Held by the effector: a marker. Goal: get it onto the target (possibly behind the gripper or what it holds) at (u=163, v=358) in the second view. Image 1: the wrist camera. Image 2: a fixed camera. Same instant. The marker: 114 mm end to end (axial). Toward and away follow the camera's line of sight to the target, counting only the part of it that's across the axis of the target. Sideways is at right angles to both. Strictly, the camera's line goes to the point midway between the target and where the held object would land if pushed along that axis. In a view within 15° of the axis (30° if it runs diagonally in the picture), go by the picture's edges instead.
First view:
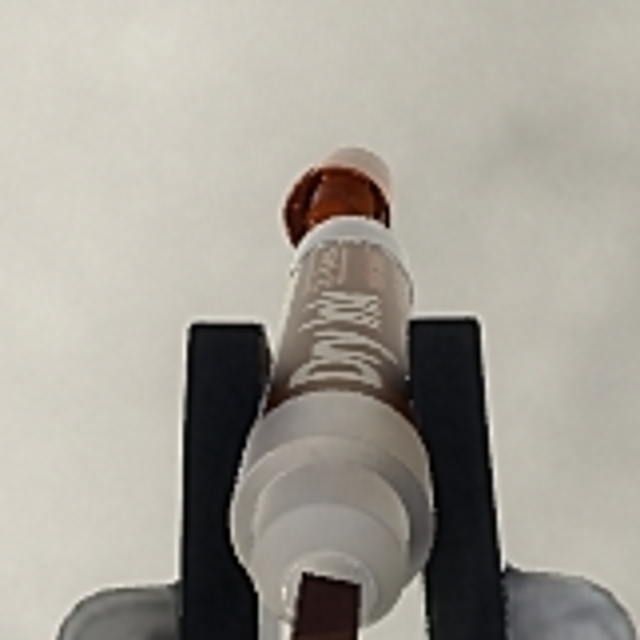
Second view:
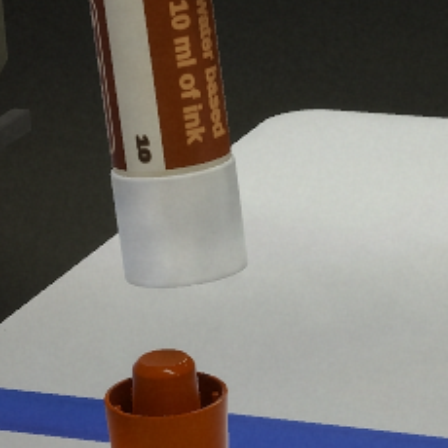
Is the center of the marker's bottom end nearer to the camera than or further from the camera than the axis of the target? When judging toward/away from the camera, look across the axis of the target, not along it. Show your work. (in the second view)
The second view: leading end at (187, 271), target at (163, 358)
The first view: leading end at (351, 272), target at (332, 227)
Let g be the gap along the axis, d the offset away from the second view's camera, and s the offset to the right in the second view
s ≈ 4.4 mm
In the second view it looks 12.1 mm out along the axis: 0.93 g + 0.38 d = 12.1
In the first view it looks 5.7 mm across the axis (right is positive): 0.83 d + 0.56 s = 5.7
Solving: g = 11.4 mm, d = 3.9 mm
Final answer: further

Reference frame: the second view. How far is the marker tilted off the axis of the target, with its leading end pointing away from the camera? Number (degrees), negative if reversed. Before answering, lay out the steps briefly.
Leading end at (187, 271)
30 mm back along its center line: (159, 68)
If it were straight, that would be at (172, 73)
The difference has a component of 6.7 px further from the camera
At about 1.99 px/mm, that's 6.7 / 1.99 = 3.4 mm
Its rear end leans asin(3.4 / 30) = 7° that way, so its leading end points nearer to the camera
Final answer: -7

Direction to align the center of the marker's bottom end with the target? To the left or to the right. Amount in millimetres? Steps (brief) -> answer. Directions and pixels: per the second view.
Leading end at (187, 271), target at (163, 358)
Gap along the axis ≈ 11.5 mm
Pushed straight on, it lands at (192, 345)
Its miss has a component of 30.3 px to the right
Scale that way ≈ 6.9 px/mm
Offset = 30.3 / 6.9 = 4.4 mm
Final answer: left, 4.4 mm

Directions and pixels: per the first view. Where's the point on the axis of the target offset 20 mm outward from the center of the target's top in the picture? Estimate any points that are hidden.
(313, 264)

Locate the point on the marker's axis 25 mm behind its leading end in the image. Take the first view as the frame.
(348, 315)

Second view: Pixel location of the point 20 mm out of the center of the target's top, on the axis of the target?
(152, 228)

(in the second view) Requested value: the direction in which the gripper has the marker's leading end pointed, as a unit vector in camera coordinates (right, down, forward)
[0.12, 0.97, 0.23]

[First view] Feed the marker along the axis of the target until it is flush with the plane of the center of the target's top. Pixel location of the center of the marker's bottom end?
(360, 251)

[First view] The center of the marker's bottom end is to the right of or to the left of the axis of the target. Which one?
right

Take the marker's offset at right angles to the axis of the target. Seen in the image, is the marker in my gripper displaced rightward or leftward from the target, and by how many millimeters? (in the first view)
Rightward, 5.6 mm
